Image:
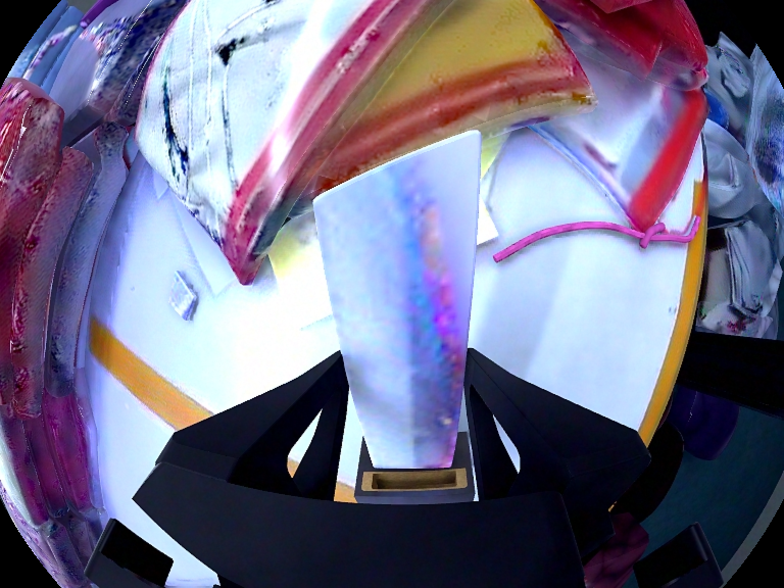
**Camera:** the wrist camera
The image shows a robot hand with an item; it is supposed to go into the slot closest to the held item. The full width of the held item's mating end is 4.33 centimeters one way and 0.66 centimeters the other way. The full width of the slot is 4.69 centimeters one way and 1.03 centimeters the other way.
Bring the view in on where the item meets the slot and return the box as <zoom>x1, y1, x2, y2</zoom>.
<zoom>230, 170, 630, 570</zoom>
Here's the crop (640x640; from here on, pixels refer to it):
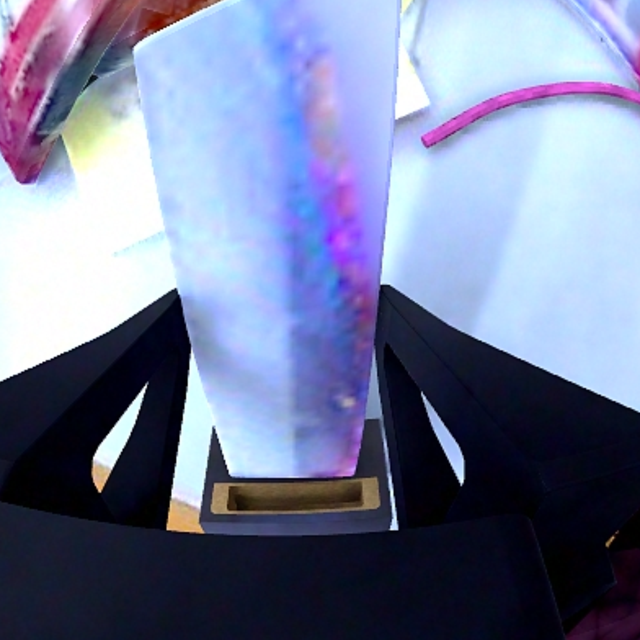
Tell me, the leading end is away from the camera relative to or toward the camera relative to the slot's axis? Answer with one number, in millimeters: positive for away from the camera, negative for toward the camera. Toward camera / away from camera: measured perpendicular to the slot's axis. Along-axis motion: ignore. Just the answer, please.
7
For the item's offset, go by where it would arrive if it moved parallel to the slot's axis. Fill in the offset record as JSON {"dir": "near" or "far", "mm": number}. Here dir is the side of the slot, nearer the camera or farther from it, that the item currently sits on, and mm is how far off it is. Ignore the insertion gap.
{"dir": "far", "mm": 7}
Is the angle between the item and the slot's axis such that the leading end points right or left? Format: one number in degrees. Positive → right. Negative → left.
-4
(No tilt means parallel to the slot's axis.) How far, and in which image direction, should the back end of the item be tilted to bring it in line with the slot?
4° to the left
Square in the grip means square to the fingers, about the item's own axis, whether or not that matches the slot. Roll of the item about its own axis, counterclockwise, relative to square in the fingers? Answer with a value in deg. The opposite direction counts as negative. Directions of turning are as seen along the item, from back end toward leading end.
0
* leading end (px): [292, 470]
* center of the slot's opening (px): [294, 498]
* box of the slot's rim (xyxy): [226, 481, 363, 510]
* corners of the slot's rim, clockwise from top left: [229, 486], [361, 481], [363, 506], [226, 510]
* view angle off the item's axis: 29°
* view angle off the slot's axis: 26°
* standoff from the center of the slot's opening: 8 mm
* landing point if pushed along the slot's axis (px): [293, 481]
